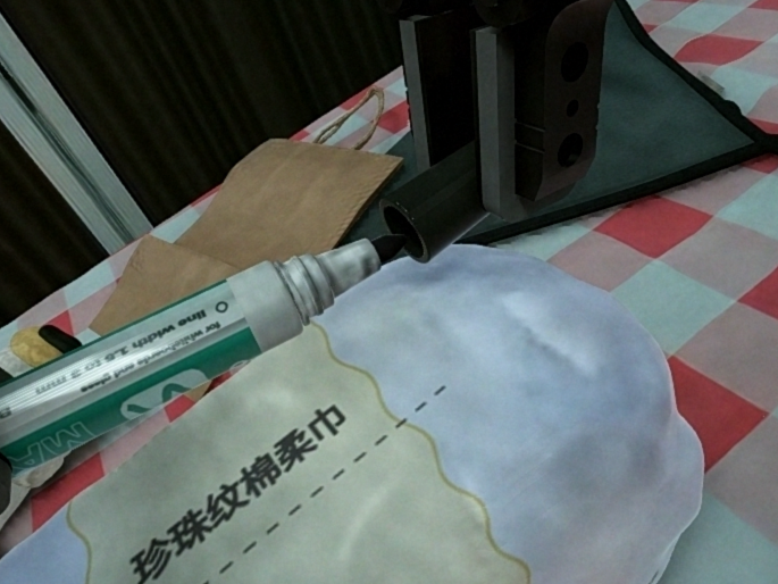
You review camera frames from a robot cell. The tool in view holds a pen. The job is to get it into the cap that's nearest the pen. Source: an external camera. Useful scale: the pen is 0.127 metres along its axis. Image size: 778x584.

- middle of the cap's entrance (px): (403, 232)
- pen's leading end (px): (405, 238)
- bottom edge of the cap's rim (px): (421, 256)
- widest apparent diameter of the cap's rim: 61 px
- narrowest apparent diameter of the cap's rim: 20 px
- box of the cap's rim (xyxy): [383, 206, 423, 257]
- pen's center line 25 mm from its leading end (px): (294, 292)
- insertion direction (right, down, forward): [0.79, -0.57, 0.23]
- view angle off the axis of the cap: 71°
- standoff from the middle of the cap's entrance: 1.5 mm
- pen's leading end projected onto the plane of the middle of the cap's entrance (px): (411, 234)
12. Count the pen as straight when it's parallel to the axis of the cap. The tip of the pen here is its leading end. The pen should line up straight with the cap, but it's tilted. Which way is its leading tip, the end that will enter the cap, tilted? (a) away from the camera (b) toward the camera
b
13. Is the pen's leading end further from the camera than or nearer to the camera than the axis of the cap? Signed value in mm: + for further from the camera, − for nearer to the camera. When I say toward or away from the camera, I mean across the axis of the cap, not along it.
-3.2
